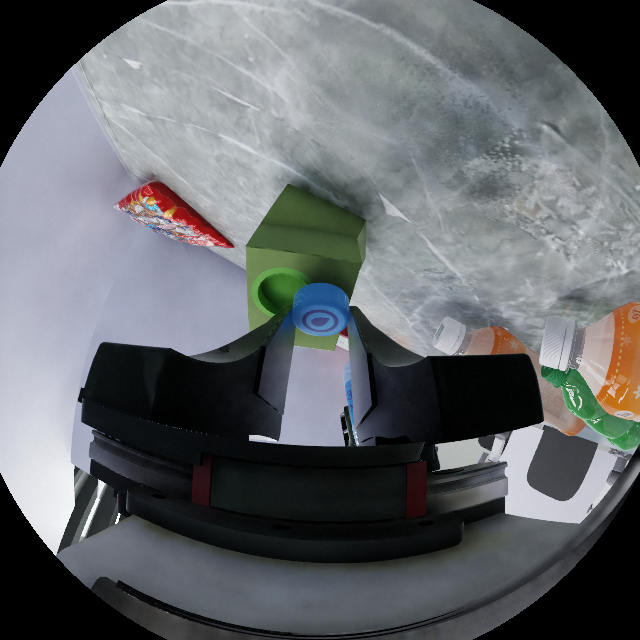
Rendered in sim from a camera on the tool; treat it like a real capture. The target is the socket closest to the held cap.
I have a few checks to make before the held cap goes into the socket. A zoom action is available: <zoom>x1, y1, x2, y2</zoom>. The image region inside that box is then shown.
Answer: <zoom>220, 190, 430, 400</zoom>
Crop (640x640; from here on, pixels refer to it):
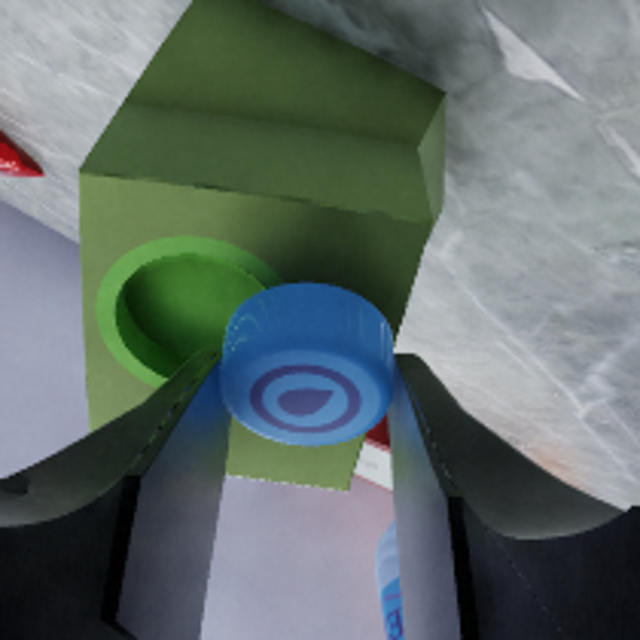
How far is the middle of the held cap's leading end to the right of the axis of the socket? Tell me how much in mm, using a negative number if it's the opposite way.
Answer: 23
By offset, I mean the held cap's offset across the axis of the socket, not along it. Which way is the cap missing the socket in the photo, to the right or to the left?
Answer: It's missing it to the right.
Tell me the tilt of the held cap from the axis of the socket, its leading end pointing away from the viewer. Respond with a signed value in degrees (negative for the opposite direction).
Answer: -8
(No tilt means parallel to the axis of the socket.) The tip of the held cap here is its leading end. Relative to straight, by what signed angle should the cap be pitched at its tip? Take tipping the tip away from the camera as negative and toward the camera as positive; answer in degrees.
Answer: -8°
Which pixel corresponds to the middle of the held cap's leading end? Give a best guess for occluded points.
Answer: [309, 344]
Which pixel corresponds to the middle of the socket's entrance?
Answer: [196, 324]
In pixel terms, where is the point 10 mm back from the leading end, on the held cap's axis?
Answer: [306, 383]
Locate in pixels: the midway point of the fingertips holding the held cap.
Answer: [309, 342]
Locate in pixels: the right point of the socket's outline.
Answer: [278, 336]
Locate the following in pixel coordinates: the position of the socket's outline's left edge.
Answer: [114, 313]
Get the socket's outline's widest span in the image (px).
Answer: 166 px
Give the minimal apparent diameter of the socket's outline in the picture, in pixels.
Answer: 129 px
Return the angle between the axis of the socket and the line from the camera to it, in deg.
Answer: 40°
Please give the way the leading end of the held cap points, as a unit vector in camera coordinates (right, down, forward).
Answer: [0.05, -0.78, 0.62]
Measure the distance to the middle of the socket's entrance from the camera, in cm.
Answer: 15.2 cm
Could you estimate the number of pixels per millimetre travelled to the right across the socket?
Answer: 4.9
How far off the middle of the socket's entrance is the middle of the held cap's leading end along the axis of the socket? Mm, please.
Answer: 5 mm
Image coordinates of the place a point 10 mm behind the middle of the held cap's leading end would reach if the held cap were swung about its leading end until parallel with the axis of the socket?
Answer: [307, 378]
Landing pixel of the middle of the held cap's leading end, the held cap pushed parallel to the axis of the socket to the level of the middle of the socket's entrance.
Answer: [310, 328]
